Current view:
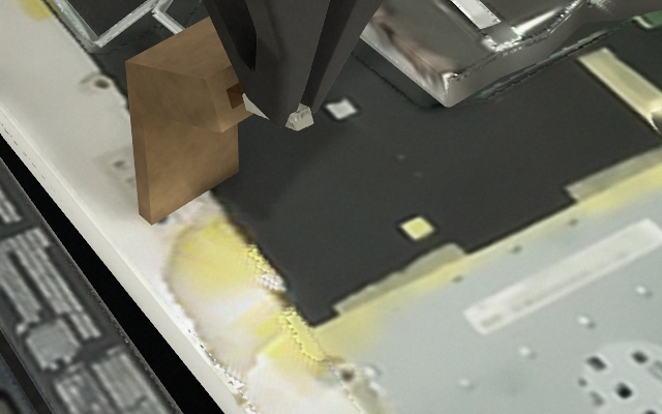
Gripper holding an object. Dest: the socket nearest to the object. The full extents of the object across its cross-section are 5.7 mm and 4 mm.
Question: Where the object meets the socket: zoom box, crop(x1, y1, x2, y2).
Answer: crop(220, 20, 360, 160)
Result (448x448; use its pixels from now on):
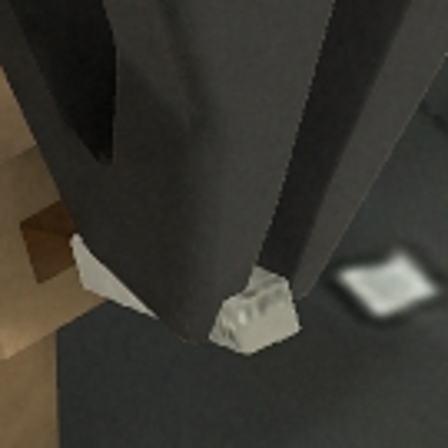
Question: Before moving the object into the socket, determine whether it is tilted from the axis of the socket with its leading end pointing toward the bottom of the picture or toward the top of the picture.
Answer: Up
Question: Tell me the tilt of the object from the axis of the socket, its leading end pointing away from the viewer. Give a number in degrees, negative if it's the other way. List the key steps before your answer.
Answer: Leading end at (108, 247)
20 mm back along its center line: (254, 314)
If it were straight, that would be at (289, 289)
The difference has a component of 25.8 px toward the viewer
At about 11.23 px/mm, that's 25.8 / 11.23 = 2.3 mm
Its tail end leans asin(2.3 / 20) = 7° that way, so its leading end points away from the viewer
=> 7
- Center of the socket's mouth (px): (63, 234)
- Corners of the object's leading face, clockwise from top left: (66, 238), (135, 206), (148, 257), (81, 288)
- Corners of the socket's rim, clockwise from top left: (18, 223), (89, 182), (108, 245), (37, 286)
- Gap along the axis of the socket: 4.9 mm
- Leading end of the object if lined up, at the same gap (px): (106, 243)
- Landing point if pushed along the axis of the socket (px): (65, 238)
